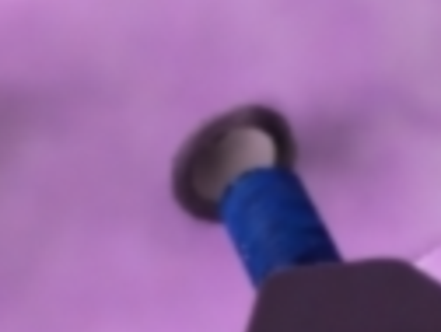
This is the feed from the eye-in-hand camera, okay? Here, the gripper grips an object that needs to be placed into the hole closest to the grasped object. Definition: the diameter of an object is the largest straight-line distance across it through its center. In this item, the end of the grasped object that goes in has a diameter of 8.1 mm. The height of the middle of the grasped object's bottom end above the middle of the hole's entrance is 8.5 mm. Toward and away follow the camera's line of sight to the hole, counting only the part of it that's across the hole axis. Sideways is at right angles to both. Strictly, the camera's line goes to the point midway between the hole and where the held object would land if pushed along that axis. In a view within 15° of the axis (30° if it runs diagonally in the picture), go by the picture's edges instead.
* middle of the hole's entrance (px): (235, 167)
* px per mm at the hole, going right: 10.4
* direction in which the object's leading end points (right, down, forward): [-0.38, -0.53, 0.75]
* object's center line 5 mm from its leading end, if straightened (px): (282, 228)
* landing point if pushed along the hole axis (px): (226, 151)

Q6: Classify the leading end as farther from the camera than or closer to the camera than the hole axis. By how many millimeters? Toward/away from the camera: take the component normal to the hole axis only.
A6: closer, 2.2 mm

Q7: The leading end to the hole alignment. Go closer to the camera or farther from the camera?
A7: farther
